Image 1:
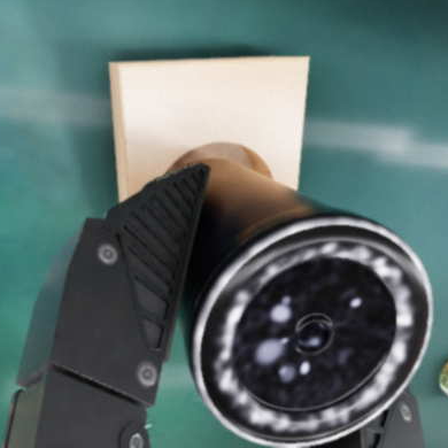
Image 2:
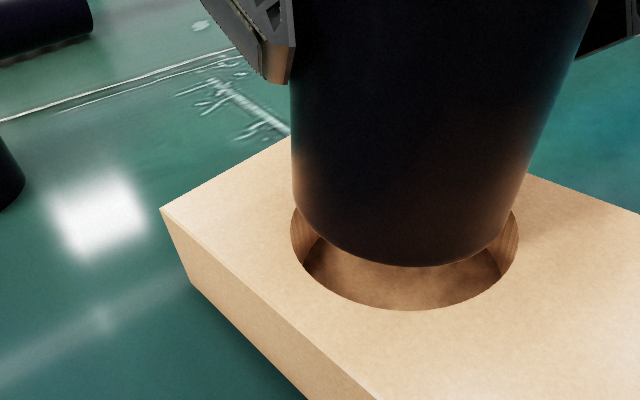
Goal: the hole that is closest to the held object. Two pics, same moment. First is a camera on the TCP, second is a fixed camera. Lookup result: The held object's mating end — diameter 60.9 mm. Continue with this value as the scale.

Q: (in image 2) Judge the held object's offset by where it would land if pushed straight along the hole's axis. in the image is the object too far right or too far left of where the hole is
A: too far left

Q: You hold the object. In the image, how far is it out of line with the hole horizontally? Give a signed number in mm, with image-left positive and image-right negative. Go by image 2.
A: +0.9 mm

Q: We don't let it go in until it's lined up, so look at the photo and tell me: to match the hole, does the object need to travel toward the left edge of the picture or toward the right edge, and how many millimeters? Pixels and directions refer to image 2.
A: Toward the right edge, 0.9 mm

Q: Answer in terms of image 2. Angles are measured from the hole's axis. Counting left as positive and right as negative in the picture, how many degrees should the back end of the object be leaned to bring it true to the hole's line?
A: 7°

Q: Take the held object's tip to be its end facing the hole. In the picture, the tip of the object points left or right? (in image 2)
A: left

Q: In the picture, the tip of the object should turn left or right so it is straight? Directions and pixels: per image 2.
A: right

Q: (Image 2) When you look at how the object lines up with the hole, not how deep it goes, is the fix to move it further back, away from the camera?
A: No
